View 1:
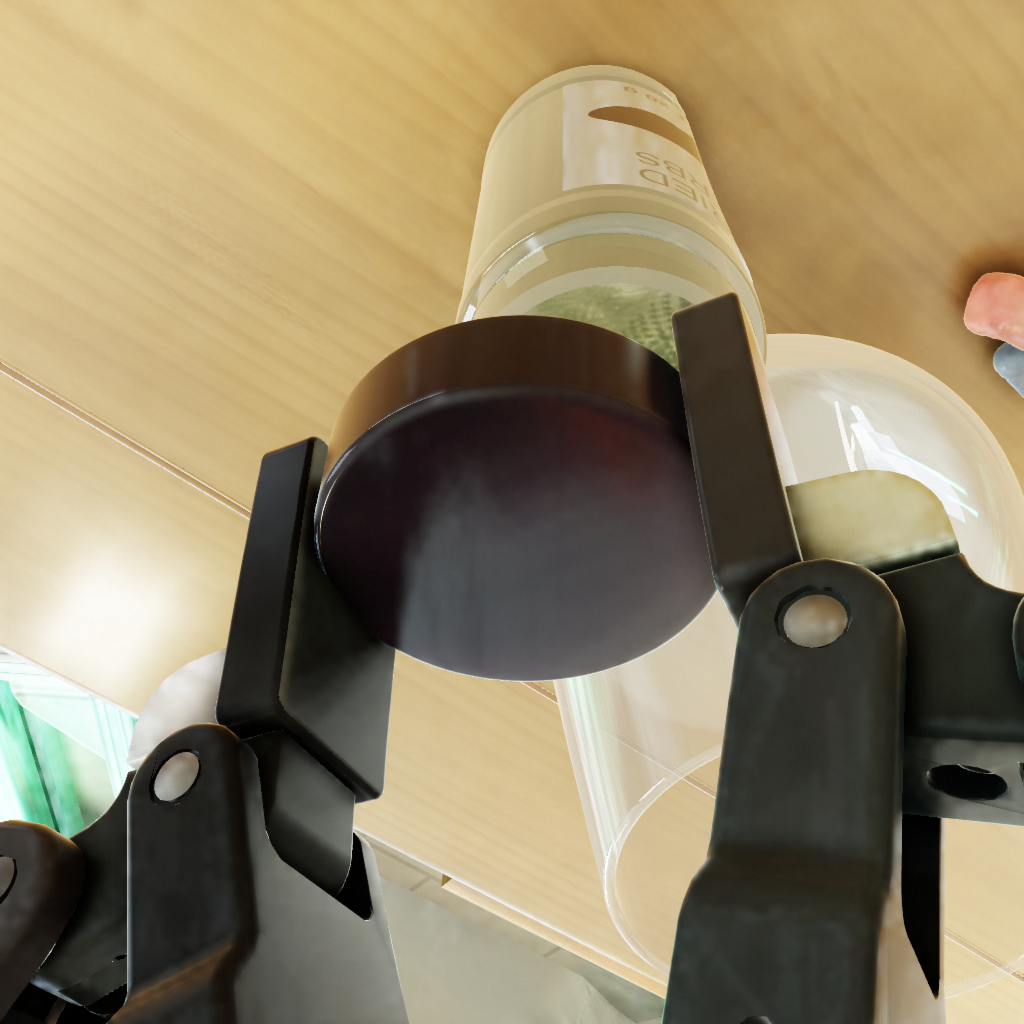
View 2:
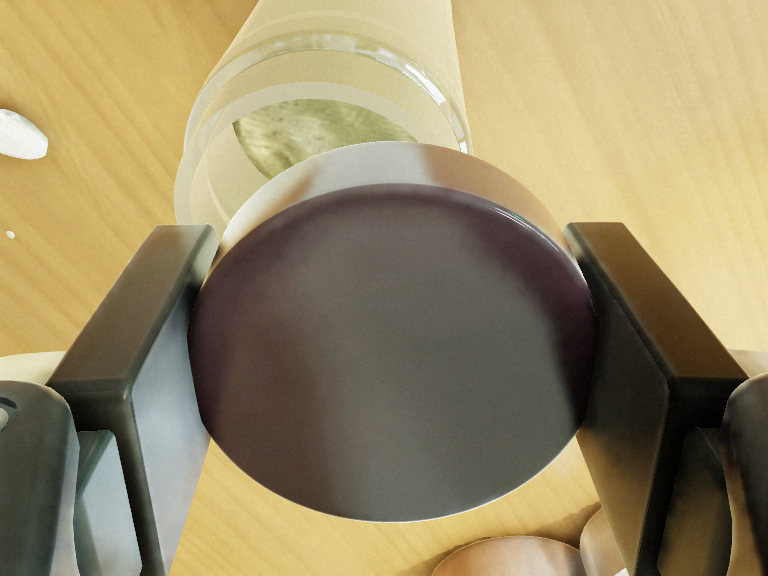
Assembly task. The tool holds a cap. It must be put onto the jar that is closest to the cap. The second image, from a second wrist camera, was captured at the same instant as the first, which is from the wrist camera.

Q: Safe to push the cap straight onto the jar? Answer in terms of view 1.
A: Not yet. Tilt the cap's tail end 7 deg to the near side, pivoting on its leading end. Move the cap 10.4 mm right. Then push it straight on.
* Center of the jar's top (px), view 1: [611, 413]
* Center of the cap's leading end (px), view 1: [524, 479]
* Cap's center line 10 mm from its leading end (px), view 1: [523, 542]
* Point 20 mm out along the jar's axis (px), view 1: [618, 507]
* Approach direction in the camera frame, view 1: [0.04, -0.59, 0.81]
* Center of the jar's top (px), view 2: [321, 221]
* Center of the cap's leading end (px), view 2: [392, 317]
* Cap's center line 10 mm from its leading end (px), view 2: [394, 368]
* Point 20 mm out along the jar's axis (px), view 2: [304, 319]
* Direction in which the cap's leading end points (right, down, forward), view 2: [-0.01, -0.51, 0.86]
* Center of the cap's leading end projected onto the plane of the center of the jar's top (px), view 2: [393, 246]
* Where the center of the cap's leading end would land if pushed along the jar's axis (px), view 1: [527, 412]
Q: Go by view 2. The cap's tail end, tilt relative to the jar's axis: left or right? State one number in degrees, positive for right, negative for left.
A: 1
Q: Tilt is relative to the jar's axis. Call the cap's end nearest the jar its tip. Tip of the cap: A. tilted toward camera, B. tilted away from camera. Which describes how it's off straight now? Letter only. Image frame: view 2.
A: B
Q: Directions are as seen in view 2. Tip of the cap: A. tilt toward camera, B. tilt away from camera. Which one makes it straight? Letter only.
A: A
